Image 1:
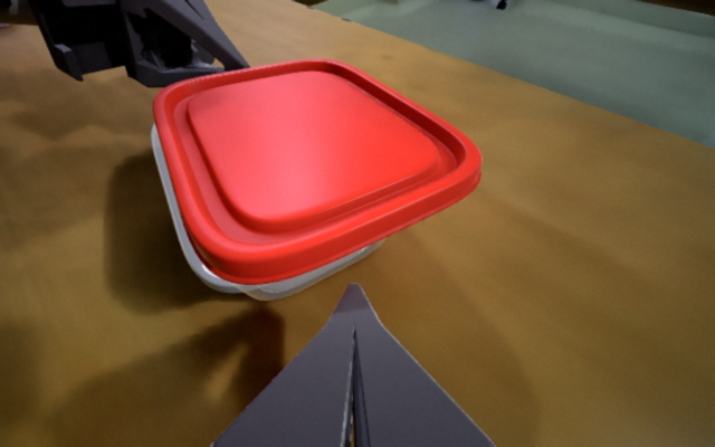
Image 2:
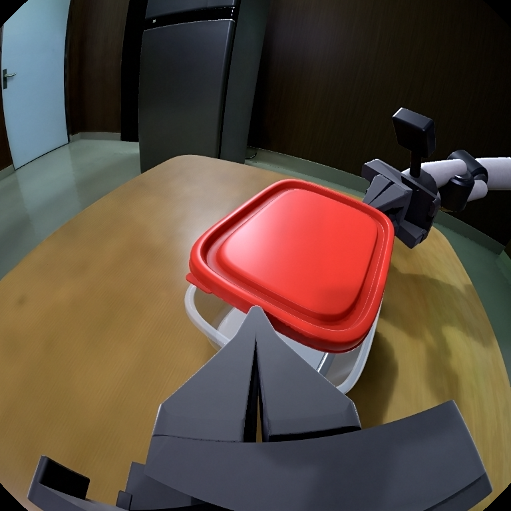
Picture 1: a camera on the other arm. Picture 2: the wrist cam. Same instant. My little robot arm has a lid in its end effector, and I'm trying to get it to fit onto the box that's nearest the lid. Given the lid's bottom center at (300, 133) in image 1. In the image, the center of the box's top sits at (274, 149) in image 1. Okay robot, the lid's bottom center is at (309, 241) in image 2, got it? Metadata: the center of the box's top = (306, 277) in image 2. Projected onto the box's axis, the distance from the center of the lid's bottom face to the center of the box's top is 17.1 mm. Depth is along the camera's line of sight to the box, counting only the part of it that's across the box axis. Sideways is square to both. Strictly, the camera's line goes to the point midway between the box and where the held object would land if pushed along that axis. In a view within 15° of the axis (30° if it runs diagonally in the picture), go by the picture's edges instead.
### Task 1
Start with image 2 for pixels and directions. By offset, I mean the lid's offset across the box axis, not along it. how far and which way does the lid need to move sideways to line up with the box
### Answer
8 mm right
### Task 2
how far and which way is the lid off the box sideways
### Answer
8 mm left
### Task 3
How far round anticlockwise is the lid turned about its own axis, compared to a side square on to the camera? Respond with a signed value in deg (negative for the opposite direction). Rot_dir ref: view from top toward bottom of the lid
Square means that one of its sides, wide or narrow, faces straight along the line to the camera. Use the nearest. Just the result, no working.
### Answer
-13
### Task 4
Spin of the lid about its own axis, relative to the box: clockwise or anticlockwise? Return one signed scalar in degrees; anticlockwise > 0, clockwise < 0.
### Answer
0
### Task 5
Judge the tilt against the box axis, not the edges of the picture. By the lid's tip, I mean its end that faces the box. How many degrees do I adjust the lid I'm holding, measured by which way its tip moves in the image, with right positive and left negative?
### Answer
-4°
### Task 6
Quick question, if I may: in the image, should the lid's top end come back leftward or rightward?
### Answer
It should come back 4° rightward.
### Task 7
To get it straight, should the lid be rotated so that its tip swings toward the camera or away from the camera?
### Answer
Toward the camera
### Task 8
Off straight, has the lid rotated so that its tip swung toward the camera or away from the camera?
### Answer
Away from the camera
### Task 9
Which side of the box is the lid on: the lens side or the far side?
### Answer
the far side
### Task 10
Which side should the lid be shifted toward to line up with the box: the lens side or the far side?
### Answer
the lens side
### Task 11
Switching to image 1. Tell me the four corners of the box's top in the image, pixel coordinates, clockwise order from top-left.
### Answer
(140, 114), (311, 71), (444, 193), (198, 314)
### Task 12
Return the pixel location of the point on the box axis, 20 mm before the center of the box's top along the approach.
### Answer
(266, 117)
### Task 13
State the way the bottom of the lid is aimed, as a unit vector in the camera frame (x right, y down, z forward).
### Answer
[-0.02, 0.69, 0.72]
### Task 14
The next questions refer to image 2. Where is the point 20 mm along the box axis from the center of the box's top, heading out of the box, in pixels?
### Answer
(315, 256)
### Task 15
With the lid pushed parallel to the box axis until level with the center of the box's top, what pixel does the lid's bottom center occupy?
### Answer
(303, 258)
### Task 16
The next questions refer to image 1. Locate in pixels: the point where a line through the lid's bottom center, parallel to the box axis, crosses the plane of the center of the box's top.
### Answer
(304, 160)
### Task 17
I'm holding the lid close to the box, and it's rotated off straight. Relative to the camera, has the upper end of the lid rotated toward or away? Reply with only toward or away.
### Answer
away
